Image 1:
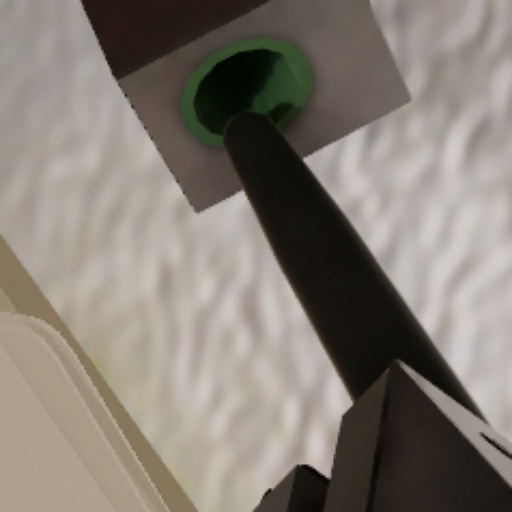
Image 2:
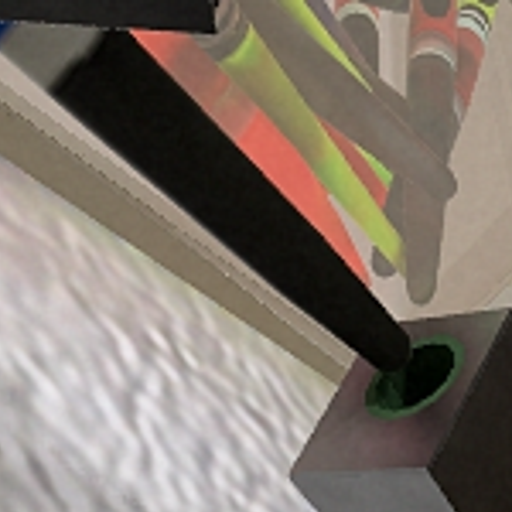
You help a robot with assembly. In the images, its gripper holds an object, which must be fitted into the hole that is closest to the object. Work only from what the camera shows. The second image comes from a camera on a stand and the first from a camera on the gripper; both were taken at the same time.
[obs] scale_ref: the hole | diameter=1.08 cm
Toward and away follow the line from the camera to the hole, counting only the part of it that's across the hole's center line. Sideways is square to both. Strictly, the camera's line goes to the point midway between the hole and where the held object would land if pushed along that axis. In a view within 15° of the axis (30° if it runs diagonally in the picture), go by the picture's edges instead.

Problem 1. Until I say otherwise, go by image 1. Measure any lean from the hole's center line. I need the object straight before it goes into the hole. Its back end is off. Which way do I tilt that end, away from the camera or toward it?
Toward the camera.

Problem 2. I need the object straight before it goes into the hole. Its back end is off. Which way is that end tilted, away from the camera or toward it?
Away from the camera.

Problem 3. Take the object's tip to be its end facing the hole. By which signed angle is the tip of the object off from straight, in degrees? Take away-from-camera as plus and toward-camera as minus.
-15°

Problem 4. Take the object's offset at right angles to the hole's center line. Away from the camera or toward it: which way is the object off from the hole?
away

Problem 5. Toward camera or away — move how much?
2.2 mm toward the camera.

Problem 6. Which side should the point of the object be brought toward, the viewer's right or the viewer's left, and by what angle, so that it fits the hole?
The viewer's right, 4°

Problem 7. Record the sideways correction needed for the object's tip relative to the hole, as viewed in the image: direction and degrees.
Right, 4°

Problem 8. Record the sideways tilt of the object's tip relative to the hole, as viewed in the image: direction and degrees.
Left, 4°

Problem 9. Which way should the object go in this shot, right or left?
It should go right.
